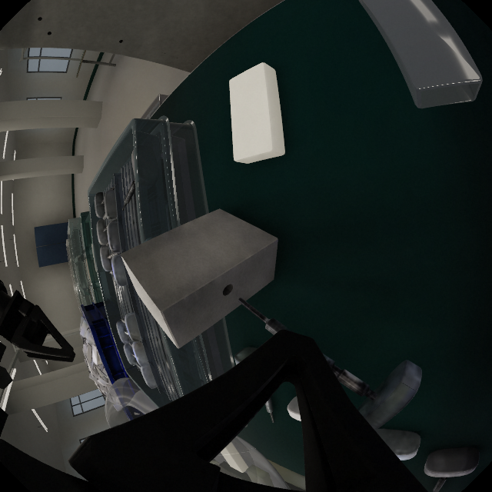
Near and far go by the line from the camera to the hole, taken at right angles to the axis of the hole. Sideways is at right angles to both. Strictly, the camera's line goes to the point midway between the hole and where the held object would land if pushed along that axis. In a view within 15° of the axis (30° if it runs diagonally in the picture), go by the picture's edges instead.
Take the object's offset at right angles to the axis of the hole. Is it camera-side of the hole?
No.

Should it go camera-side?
Yes.
